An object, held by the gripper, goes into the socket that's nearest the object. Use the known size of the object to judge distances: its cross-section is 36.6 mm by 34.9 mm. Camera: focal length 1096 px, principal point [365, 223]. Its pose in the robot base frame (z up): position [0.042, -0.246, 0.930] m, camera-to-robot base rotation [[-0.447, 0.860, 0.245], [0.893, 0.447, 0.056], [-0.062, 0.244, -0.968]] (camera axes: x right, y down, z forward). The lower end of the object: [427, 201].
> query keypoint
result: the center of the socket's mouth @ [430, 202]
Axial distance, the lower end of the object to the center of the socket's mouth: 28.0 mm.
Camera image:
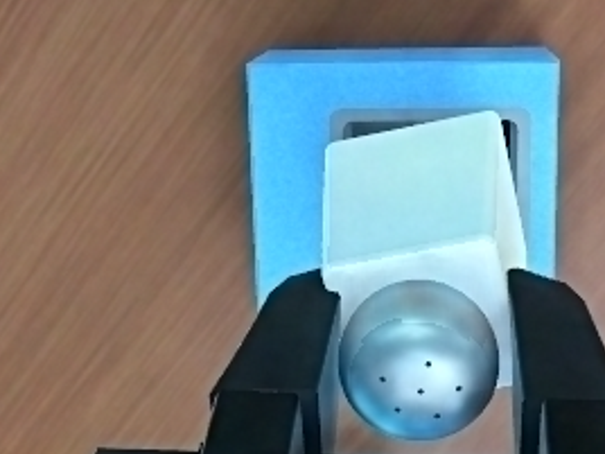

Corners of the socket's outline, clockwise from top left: [342, 121], [518, 119], [515, 282], [345, 282]
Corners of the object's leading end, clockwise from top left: [324, 142], [498, 106], [527, 258], [362, 288]
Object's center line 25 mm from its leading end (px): [426, 251]
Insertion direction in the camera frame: [0.06, -0.24, 0.97]
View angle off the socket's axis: 13°
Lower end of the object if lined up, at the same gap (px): [429, 232]
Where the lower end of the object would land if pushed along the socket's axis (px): [428, 174]
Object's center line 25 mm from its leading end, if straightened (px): [426, 230]
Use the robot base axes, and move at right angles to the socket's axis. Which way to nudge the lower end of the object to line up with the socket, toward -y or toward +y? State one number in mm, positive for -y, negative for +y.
-3.5
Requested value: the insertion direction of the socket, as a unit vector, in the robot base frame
[0.00, 0.00, -1.00]
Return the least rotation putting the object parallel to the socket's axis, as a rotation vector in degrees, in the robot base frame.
[4, -9, 0]
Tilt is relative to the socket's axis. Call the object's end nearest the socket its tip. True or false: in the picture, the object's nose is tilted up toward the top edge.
True
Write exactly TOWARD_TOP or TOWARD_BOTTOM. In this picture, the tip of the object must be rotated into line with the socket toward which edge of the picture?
TOWARD_BOTTOM
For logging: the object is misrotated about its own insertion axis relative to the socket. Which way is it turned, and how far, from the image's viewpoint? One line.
counterclockwise 12 degrees
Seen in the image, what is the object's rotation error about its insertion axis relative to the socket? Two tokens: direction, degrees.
anticlockwise 12
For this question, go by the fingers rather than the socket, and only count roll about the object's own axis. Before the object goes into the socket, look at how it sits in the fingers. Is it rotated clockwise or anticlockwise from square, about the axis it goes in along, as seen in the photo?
It's rotated anticlockwise from square.
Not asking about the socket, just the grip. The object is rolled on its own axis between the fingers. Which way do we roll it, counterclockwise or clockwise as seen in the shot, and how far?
Clockwise, 12°
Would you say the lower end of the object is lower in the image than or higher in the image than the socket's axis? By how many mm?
6.8 mm higher
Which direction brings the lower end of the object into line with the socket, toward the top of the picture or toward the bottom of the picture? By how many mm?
6.8 mm down
